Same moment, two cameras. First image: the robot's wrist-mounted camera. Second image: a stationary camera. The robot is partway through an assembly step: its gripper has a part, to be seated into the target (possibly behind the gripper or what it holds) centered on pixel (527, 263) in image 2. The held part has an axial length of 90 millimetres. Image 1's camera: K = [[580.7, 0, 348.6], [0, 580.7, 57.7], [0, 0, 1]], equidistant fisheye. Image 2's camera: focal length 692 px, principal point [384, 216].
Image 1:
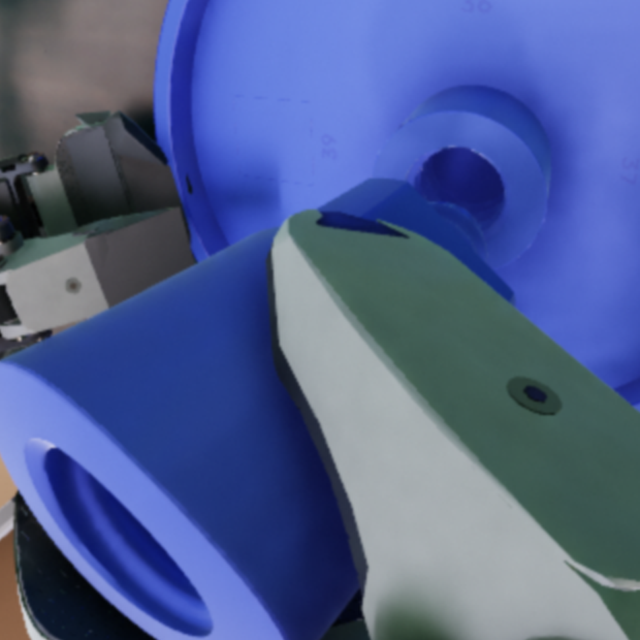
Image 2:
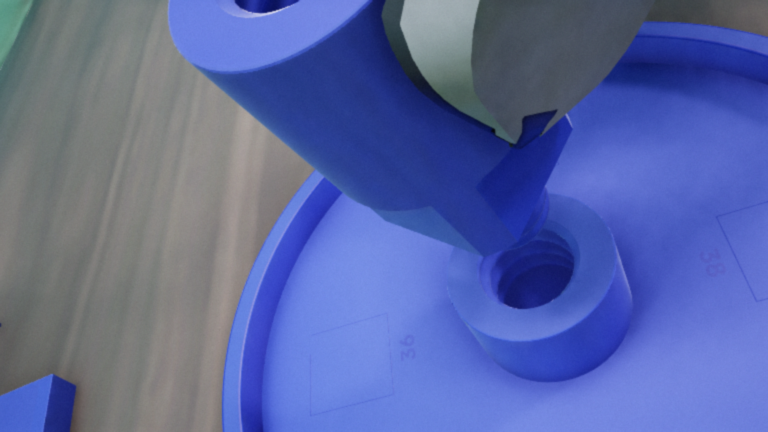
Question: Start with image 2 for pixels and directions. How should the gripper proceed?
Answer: Tilt the part's rear end 6° right and 7° away from the camera, pivoting on its leading end. Shift the part 2 mm left and 1 mm toward the camera. Then guide it straight in.
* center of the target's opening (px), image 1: [454, 198]
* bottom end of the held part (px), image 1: [445, 238]
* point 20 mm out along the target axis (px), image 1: [435, 237]
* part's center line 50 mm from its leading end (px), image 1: [320, 363]
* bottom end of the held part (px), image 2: [511, 217]
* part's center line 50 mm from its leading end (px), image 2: [418, 102]
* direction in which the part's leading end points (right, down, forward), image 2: [0.47, 0.42, 0.78]
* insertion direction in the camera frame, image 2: [0.41, 0.56, 0.72]
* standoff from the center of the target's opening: 18 mm
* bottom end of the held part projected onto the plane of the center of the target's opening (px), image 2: [530, 256]
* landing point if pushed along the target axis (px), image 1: [461, 203]
